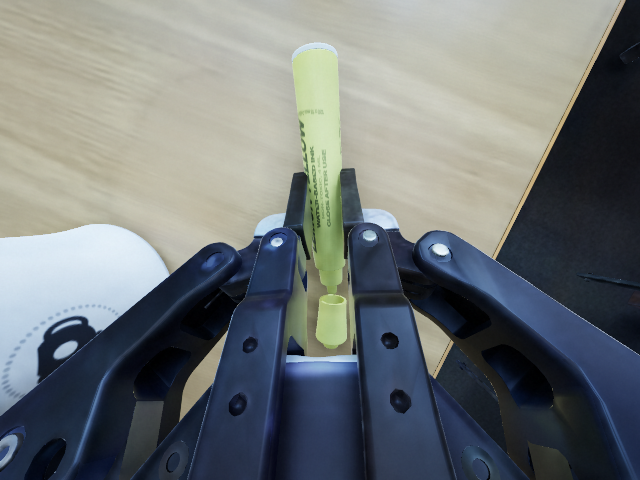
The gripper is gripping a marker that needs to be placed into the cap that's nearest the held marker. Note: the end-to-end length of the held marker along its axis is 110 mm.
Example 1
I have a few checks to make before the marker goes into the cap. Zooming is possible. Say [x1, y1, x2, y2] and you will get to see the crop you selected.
[280, 240, 380, 340]
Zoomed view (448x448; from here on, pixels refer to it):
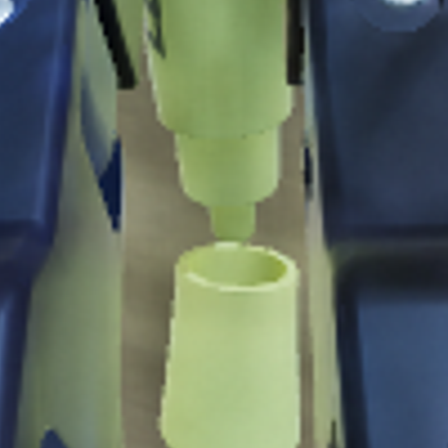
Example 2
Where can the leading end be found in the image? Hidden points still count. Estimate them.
(235, 245)
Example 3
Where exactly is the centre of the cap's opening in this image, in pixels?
(236, 265)
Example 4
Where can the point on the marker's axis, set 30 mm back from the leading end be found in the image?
(218, 25)
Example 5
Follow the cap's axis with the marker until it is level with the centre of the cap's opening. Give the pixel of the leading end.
(233, 274)
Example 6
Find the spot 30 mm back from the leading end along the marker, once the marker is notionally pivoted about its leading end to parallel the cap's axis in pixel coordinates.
(245, 12)
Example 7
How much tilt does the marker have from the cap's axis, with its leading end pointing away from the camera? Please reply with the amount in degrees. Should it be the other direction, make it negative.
13
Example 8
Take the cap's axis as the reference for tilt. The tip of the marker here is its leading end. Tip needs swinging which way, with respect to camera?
Toward the camera.
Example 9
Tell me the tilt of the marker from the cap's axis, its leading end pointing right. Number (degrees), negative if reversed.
6
